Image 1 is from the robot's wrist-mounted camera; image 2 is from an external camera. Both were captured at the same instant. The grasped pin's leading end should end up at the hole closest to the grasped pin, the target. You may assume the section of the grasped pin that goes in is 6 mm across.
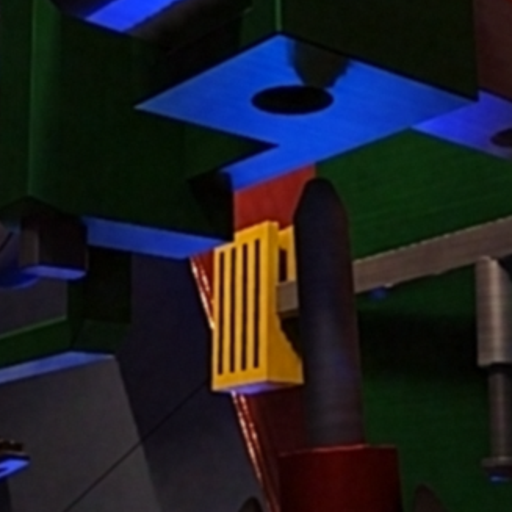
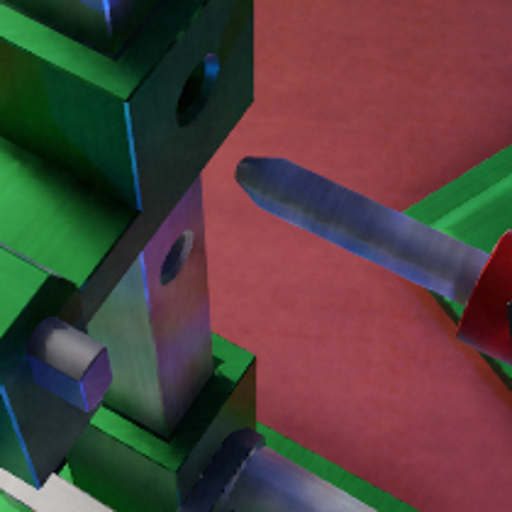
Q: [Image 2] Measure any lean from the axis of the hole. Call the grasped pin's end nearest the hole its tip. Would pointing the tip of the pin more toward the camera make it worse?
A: Yes

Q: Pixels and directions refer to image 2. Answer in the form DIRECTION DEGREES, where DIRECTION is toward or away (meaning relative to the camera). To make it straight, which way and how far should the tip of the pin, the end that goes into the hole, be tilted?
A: away 1.6

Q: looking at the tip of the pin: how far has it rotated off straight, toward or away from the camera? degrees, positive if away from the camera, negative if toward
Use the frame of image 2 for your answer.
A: -1.6°

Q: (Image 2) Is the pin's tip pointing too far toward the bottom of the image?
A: Yes

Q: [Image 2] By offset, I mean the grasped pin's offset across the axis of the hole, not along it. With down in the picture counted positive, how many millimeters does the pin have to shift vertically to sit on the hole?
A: -5.3 mm

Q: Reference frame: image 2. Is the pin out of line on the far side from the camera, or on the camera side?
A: On the far side from the camera, 3.7 mm.

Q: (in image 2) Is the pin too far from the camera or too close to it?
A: Too far from the camera, by 3.7 mm.

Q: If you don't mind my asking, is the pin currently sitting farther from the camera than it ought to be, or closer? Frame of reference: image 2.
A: farther
